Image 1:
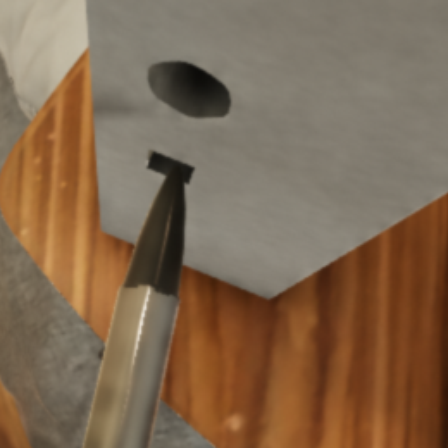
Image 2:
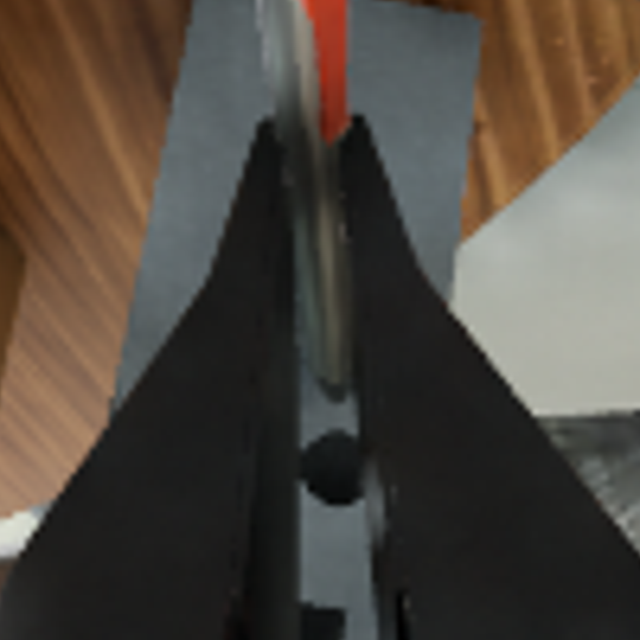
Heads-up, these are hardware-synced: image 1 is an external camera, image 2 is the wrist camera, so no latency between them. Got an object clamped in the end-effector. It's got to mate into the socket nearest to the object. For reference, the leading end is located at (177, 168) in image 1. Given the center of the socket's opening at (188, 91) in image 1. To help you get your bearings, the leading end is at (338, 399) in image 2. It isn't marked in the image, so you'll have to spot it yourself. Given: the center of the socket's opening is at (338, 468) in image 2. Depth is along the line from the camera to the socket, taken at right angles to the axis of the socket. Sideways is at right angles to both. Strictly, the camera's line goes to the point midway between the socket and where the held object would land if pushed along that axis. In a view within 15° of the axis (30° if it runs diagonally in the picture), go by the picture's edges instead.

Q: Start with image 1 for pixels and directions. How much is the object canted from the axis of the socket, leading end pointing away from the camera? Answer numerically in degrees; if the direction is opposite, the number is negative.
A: +3.4
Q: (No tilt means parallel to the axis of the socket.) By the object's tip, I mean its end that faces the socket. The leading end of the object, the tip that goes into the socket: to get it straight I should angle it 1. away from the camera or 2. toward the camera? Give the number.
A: 2
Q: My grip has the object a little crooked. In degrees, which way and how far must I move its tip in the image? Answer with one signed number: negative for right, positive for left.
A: -9.7°
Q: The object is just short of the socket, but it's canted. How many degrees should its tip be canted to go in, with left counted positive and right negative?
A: -9.7°
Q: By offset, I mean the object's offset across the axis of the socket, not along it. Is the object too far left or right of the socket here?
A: right
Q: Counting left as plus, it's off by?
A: -2.6 mm
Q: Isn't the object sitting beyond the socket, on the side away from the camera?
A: Yes
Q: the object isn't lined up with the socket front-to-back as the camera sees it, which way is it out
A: back, away from the camera
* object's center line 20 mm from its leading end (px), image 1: (147, 304)
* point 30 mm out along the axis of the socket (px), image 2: (370, 396)
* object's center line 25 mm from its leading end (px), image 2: (332, 337)
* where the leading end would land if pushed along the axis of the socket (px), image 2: (332, 416)
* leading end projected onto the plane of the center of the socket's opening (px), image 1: (194, 126)
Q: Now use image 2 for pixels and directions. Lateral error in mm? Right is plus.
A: -3.9 mm
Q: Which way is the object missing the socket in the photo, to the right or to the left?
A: It's missing it to the left.
